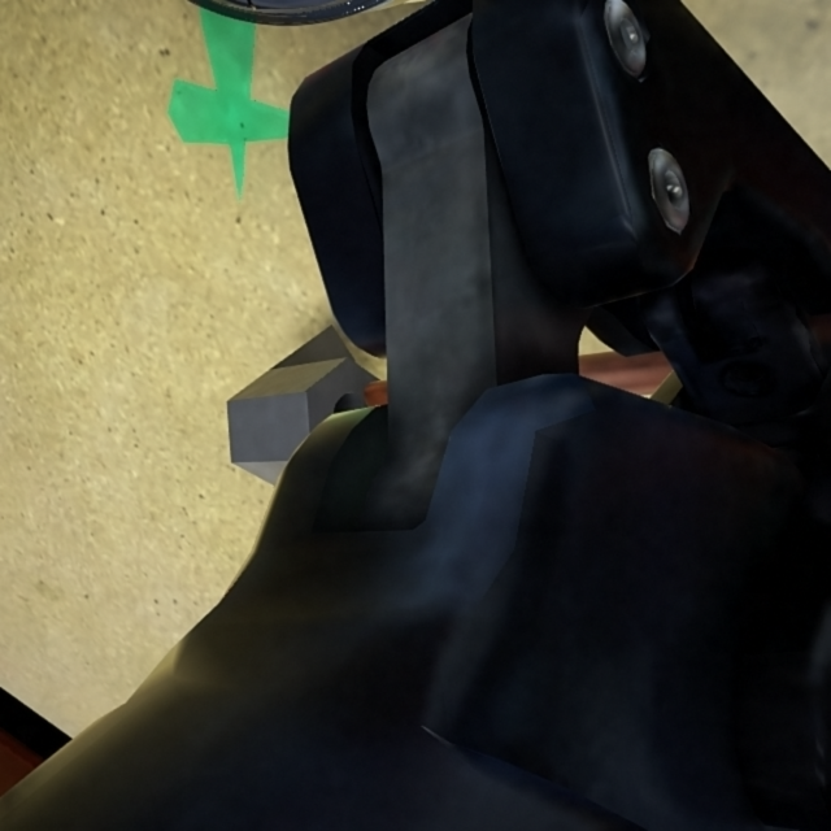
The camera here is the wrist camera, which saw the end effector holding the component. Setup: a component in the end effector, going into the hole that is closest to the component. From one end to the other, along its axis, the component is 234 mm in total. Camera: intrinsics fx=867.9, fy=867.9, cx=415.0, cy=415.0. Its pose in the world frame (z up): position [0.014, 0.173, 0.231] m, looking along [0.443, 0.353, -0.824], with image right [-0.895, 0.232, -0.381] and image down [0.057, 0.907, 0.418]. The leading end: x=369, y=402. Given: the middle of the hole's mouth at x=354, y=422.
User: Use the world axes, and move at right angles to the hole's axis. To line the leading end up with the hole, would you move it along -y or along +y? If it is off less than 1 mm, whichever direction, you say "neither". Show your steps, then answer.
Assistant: Move down in the image ≈ 5.5 mm, along [-0.02, 0.93, 0.38]
Move farther from the camera ≈ -4.2 mm, along [-0.34, 0.35, -0.87]
y: 5.5 × 0.93 + -4.2 × 0.35 = 3.6 mm
So: +y

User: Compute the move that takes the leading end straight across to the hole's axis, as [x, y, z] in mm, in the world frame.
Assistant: [1.3, 3.6, 5.8]

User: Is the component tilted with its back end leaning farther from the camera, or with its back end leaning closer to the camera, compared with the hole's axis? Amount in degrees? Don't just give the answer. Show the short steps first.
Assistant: Leading end at x=369, y=402
50 mm back along its center line: x=488, y=389
If it were straight, that would be at x=502, y=389
The difference has a component of 13.0 px closer to the camera
At about 2.68 px/mm, that's 13.0 / 2.68 = 4.9 mm
Its back end leans asin(4.9 / 50) = 6° that way, so its leading end points farther from the camera
So: Closer, 6°

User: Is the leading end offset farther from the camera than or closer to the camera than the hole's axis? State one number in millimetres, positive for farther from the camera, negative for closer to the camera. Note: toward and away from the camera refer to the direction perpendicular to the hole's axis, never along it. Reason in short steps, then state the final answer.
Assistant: Leading end at x=369, y=402, hole at x=354, y=422
Gap along the axis ≈ 2.6 mm
Pushed straight in, it lands at x=363, y=402
Its miss has a component of 11.3 px farther from the camera
Scale that way ≈ 2.66 px/mm
Offset = 11.3 / 2.66 = 4.2 mm
So: 4.2

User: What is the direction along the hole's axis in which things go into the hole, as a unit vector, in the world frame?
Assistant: [0.94, 0.14, -0.31]

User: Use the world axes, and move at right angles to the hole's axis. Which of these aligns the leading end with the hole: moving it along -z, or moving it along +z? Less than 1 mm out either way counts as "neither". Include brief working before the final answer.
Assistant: Move down in the image ≈ 5.5 mm, along [-0.02, 0.93, 0.38]
Move farther from the camera ≈ -4.2 mm, along [-0.34, 0.35, -0.87]
z: 5.5 × 0.38 + -4.2 × -0.87 = 5.7 mm
So: +z
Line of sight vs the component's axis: 35°
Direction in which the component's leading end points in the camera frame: [-0.62, 0.05, 0.78]
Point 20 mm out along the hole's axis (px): x=401, y=419
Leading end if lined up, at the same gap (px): x=359, y=422
